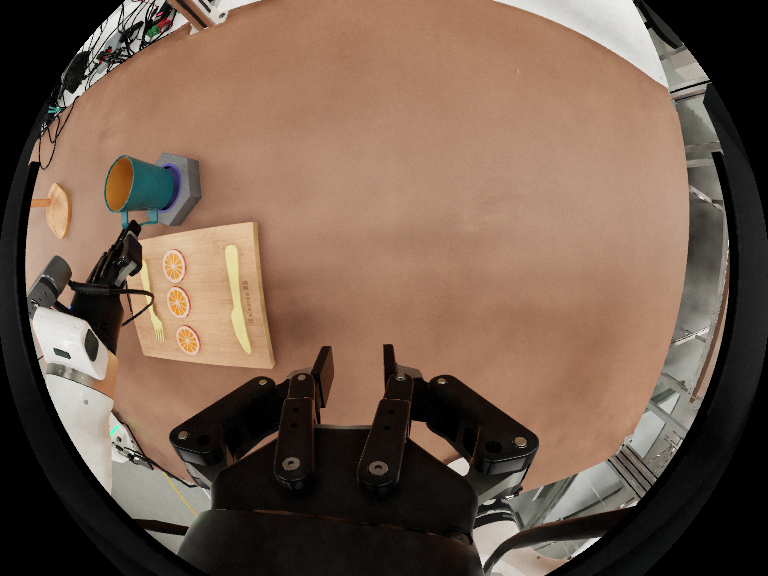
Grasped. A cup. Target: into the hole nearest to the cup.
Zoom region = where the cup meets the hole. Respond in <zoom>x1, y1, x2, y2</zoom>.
<zoom>100, 130, 200, 230</zoom>
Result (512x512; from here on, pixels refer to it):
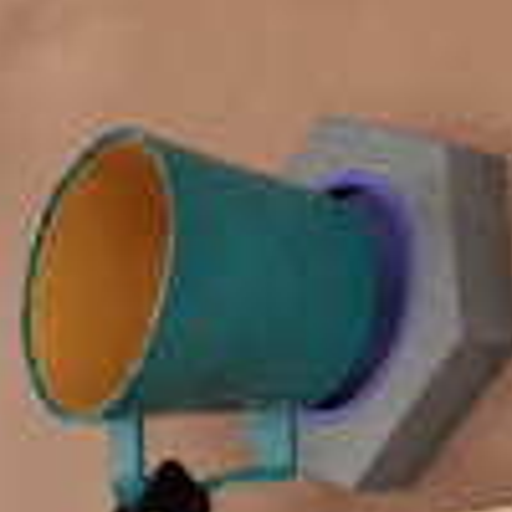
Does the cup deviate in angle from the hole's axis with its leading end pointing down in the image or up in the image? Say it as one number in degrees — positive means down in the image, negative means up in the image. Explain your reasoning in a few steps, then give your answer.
Leading end at [310, 303]
50 mm back along its center line: [205, 289]
If it were straight, that would be at [204, 293]
The difference has a component of 3.9 px up in the image
At about 3.41 px/mm, that's 3.9 / 3.41 = 1.1 mm
Its back end leans asin(1.1 / 50) = 1° that way, so its leading end points down in the image
So: 1
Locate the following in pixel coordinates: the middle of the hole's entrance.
[329, 297]
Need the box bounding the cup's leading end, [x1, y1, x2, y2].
[247, 200, 381, 408]
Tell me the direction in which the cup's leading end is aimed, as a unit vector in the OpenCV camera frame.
[-0.03, -0.20, 0.98]
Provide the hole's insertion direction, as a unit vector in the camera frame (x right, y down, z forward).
[-0.03, -0.23, 0.97]
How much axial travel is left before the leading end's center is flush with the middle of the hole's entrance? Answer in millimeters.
Unclear from this far: probably 0 to 16 mm. A closer look would help.
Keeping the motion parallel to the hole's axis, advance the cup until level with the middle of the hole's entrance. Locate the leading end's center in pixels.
[317, 304]
